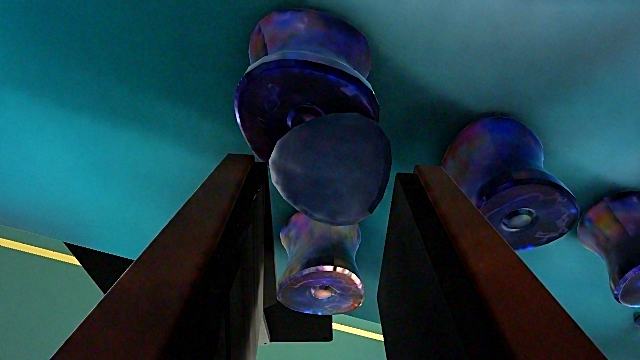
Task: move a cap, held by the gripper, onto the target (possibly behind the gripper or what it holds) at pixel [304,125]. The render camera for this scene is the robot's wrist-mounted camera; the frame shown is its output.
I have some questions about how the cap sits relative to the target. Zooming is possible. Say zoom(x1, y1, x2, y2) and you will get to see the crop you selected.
zoom(200, 0, 480, 280)
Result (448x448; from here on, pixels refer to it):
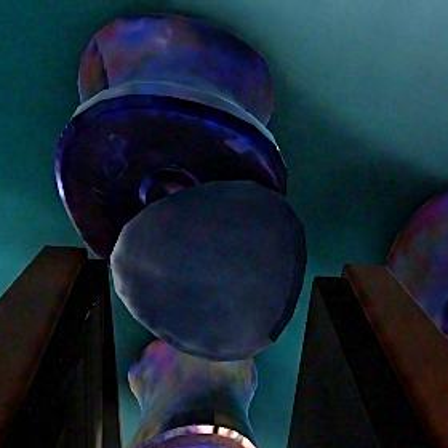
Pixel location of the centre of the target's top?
(167, 201)
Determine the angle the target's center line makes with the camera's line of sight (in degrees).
36°
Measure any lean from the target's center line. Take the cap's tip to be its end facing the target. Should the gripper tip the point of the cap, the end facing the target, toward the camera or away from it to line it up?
Toward the camera
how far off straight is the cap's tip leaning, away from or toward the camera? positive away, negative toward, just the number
+21°
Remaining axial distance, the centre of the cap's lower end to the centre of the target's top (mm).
3.4 mm
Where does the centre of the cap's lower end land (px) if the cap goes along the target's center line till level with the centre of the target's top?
(212, 249)
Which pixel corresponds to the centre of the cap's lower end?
(212, 270)
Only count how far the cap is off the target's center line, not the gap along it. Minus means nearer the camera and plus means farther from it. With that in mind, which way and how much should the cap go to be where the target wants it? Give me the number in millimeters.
-6.2 mm
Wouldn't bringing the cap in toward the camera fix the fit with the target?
Yes
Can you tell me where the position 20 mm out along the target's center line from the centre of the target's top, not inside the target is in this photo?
(158, 352)
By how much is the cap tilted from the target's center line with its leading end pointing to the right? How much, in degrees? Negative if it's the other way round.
0
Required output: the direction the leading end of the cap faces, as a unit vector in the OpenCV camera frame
[0.01, -0.38, 0.92]
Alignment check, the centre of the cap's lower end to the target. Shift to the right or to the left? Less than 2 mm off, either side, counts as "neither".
left
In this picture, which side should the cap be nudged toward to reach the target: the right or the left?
It should be nudged toward the left.
